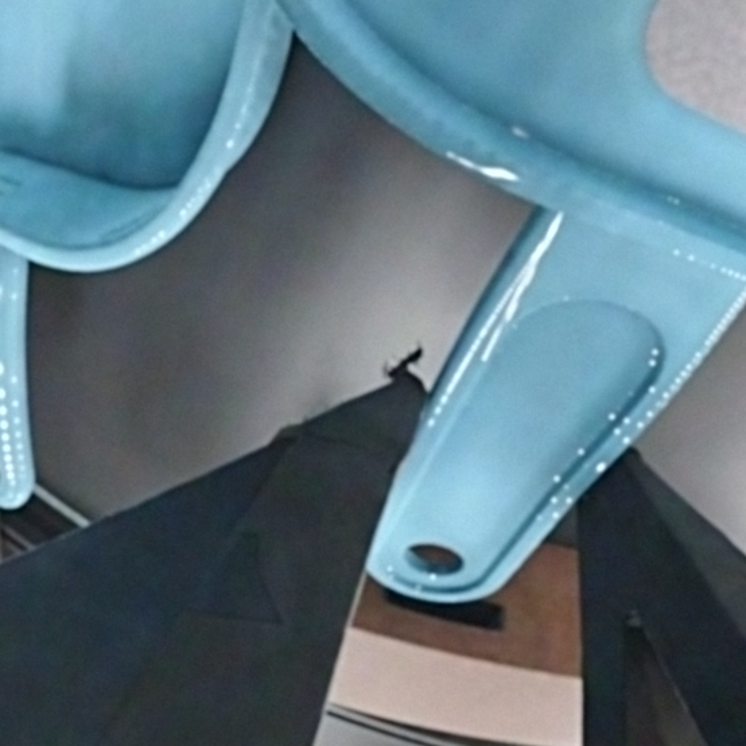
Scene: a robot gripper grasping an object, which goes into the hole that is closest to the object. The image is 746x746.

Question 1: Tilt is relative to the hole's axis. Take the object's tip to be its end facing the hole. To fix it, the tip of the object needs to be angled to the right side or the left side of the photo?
It needs to be angled to the right side.
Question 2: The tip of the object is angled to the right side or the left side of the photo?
It is angled to the left side.
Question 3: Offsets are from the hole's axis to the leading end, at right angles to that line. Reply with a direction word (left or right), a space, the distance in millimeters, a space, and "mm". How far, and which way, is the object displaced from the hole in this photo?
left 8.7 mm
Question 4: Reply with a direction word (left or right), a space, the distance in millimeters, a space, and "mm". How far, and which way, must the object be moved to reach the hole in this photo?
right 8.7 mm
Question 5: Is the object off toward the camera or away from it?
toward
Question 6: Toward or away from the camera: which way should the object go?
Away from the camera
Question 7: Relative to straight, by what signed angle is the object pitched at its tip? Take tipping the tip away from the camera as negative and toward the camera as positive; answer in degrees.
-3.8°
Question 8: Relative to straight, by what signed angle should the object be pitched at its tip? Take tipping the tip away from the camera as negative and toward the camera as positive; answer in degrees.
+3.8°
